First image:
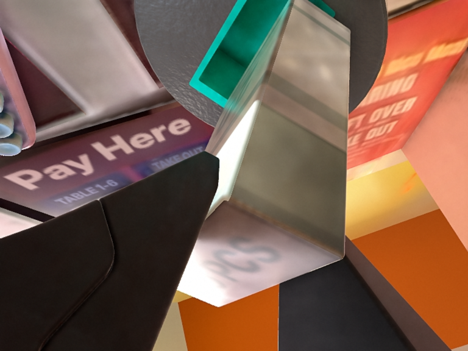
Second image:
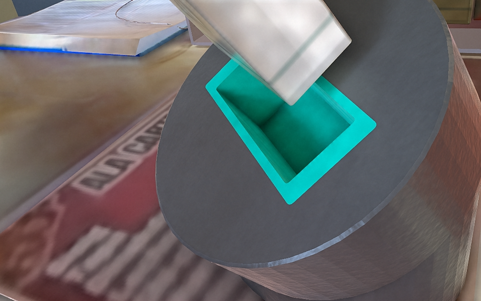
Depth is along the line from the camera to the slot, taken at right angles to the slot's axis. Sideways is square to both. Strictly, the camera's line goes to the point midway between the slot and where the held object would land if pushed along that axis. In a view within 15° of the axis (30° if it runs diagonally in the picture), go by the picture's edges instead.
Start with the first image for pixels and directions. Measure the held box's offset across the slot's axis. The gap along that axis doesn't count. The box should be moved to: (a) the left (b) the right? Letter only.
a
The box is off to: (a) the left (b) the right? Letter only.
b
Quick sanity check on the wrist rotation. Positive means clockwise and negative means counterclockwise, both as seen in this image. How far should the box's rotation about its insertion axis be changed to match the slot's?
5°
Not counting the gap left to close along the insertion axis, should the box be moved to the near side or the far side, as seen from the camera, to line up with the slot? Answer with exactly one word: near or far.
far
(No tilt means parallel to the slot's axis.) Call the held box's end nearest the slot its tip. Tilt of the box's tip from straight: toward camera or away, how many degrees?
Away, 4°
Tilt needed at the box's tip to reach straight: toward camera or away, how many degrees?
Toward, 4°
